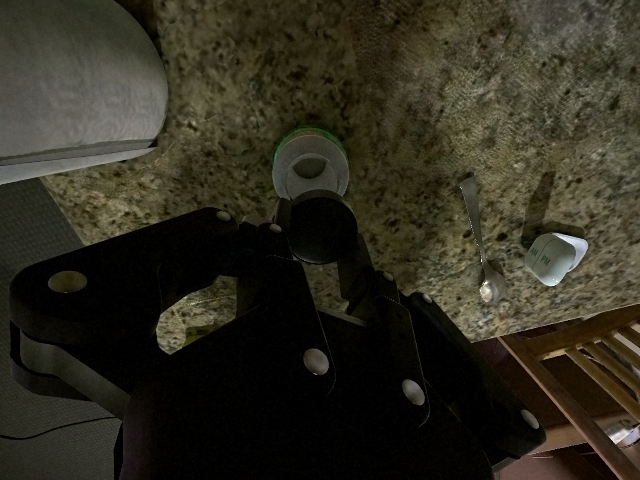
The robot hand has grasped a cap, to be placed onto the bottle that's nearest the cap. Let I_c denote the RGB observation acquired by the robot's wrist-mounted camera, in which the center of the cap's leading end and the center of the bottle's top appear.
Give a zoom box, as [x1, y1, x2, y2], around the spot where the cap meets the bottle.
[220, 130, 380, 290]
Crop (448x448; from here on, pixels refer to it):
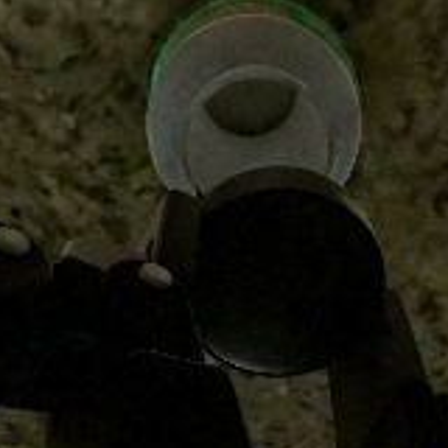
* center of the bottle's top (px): [257, 151]
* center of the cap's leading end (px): [277, 259]
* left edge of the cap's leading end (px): [180, 272]
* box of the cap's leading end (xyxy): [178, 164, 375, 342]
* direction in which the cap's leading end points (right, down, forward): [-0.04, -0.50, 0.87]
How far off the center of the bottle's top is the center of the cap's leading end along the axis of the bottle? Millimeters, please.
Hard to tell when looking along the axis: roughly 3 to 20 mm. A side view would help.
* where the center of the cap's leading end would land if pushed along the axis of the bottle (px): [275, 241]
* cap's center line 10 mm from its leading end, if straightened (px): [280, 276]
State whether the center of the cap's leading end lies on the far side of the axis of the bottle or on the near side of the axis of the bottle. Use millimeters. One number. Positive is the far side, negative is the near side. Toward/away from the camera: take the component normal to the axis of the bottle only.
+19.8
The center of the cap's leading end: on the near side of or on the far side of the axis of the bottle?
far side
